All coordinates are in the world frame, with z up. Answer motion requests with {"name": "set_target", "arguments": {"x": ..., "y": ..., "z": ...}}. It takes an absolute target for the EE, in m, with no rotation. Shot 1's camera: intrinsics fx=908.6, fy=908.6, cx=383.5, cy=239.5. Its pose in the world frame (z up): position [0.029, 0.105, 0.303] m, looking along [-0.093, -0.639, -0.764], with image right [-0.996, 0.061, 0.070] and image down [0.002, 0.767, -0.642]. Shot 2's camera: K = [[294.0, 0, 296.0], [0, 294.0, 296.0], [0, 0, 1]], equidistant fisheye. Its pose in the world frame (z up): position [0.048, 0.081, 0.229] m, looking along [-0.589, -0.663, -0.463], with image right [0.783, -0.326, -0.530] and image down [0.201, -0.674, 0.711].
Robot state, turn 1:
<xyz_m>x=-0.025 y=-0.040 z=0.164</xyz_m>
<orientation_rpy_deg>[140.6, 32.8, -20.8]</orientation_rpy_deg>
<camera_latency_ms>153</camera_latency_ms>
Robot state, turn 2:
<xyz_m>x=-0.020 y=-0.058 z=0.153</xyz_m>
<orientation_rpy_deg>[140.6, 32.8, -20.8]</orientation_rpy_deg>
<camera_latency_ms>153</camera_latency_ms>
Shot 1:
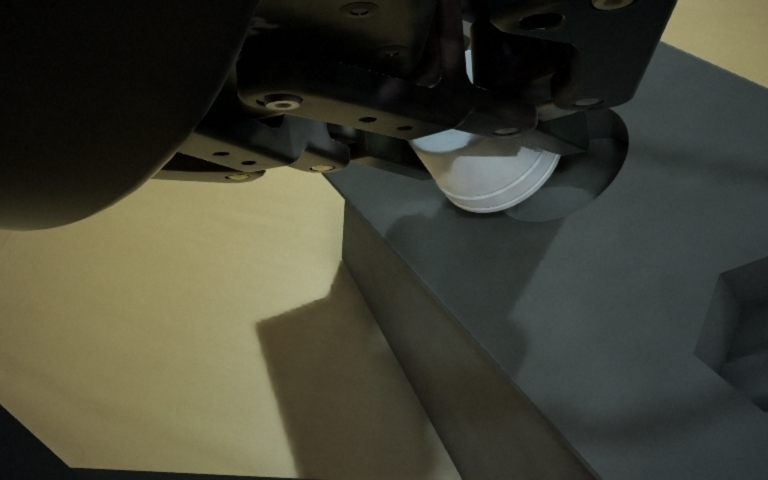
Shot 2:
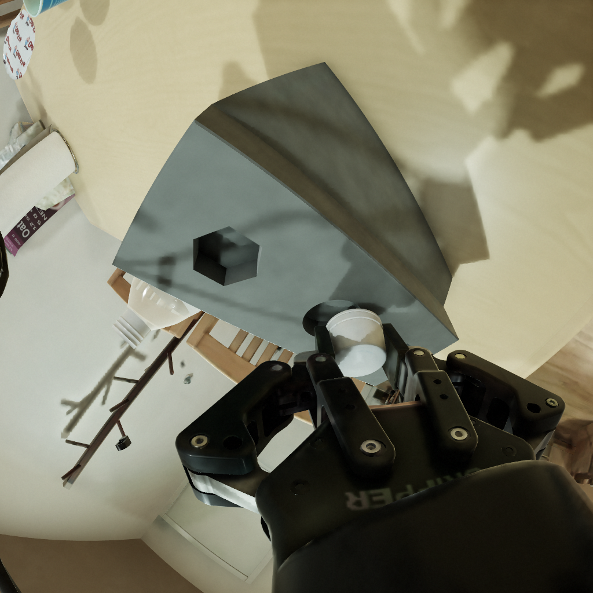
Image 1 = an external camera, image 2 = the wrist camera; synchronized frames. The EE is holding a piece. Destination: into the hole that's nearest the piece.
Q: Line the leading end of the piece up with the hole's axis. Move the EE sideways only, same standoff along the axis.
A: {"name": "set_target", "arguments": {"x": -0.028, "y": -0.058, "z": 0.159}}

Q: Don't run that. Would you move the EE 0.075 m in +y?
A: {"name": "set_target", "arguments": {"x": -0.020, "y": 0.017, "z": 0.153}}

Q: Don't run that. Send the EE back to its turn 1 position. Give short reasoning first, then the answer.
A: Now at x=-0.020 y=-0.058 z=0.153
Move by x=-0.005 y=0.018 z=0.011
x: -0.020 - 0.005 = -0.025
y: -0.058 + 0.018 = -0.040
z: 0.153 + 0.011 = 0.164
=> {"name": "set_target", "arguments": {"x": -0.025, "y": -0.040, "z": 0.164}}
